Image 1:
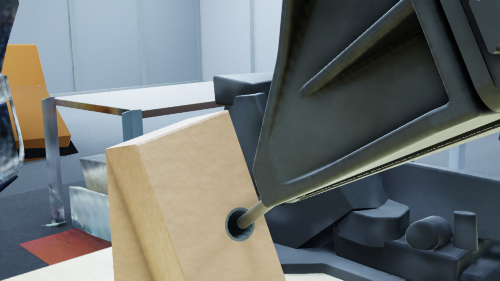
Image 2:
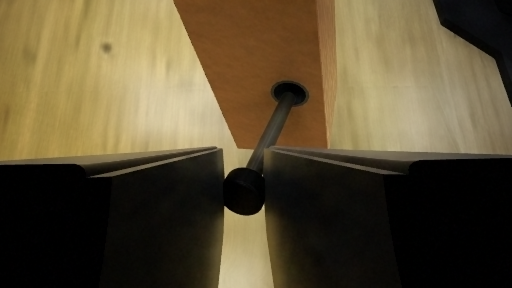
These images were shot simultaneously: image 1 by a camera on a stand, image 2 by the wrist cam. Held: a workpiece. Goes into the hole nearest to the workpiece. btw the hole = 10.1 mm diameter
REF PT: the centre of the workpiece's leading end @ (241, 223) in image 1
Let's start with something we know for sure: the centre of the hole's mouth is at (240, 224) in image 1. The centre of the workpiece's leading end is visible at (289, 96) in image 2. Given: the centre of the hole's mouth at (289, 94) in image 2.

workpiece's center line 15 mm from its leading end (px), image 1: (255, 212)
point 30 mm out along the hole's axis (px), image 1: (286, 231)
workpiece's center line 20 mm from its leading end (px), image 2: (272, 131)
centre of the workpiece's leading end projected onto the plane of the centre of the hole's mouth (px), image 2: (289, 93)
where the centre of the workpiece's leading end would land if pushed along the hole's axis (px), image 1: (240, 223)
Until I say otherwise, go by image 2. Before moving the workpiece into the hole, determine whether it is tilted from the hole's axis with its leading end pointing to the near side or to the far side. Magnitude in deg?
far side, 20 degrees
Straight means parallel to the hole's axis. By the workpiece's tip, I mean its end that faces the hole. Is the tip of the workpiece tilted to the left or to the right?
The tip is tilted to the right.
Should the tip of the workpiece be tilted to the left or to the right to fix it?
The tip should be tilted to the left.
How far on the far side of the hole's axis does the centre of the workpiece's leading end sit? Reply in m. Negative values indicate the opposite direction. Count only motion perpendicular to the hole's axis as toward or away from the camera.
0.000
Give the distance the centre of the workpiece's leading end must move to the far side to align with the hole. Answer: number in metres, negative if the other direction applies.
0.000
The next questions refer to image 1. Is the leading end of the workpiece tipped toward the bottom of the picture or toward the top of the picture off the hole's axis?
down
